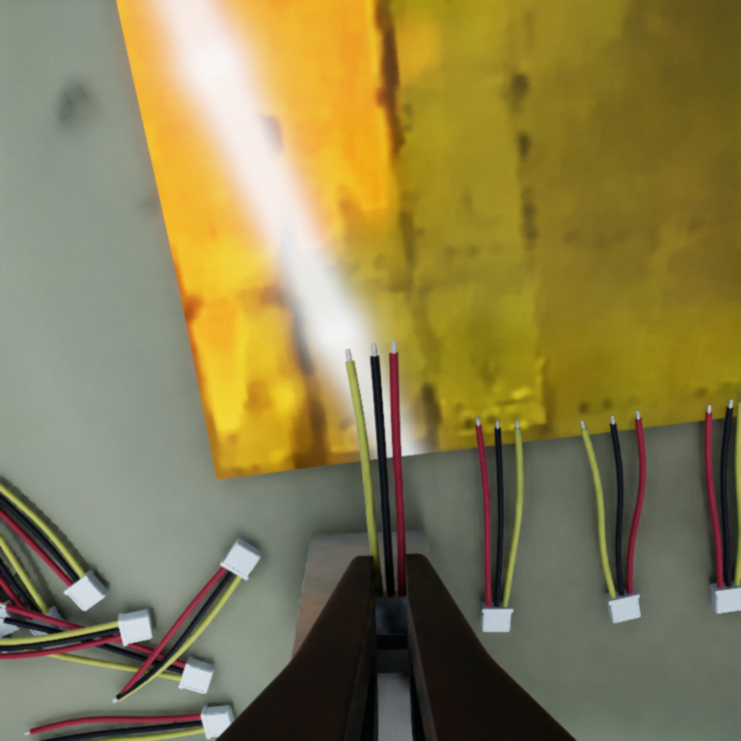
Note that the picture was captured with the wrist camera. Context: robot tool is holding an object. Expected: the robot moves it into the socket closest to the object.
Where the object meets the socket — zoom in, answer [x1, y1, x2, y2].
[270, 460, 530, 720]
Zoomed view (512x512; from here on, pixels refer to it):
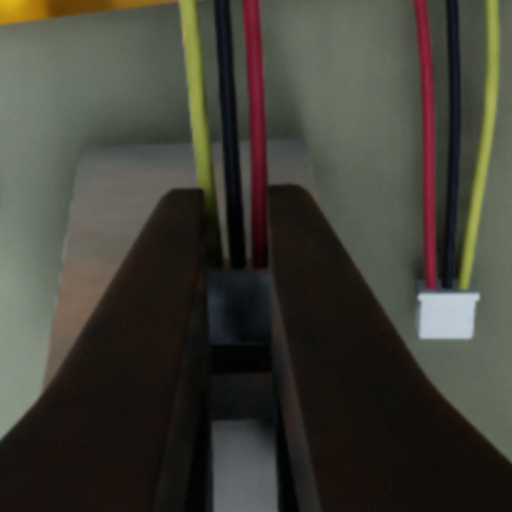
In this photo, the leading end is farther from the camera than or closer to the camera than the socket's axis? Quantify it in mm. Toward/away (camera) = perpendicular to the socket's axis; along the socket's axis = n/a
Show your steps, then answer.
Leading end at (240, 336), socket at (242, 355)
Gap along the axis ≈ 3.2 mm
Pushed straight in, it lands at (241, 370)
Its miss has a component of 14.5 px closer to the camera
Scale that way ≈ 7.64 px/mm
Offset = 14.5 / 7.64 = 1.9 mm
Answer: Closer, 1.9 mm
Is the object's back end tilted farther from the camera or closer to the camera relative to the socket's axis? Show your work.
Leading end at (240, 336)
20 mm back along its center line: (232, 109)
If it were straight, that would be at (232, 115)
The difference has a component of 6.0 px farther from the camera
At about 5.83 px/mm, that's 6.0 / 5.83 = 1.0 mm
Its back end leans asin(1.0 / 20) = 3° that way, so its leading end points closer to the camera
Answer: Farther
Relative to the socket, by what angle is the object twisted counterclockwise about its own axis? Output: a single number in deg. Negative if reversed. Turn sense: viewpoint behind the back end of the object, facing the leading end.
-4
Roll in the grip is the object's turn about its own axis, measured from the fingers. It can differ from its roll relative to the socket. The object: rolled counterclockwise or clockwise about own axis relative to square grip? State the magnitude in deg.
Clockwise, 2 degrees
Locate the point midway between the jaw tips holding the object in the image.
(237, 243)
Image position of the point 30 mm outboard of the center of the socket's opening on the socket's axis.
(230, 25)
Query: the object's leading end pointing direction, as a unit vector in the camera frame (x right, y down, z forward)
[0.04, 0.98, 0.20]
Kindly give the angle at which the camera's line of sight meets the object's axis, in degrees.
57 degrees
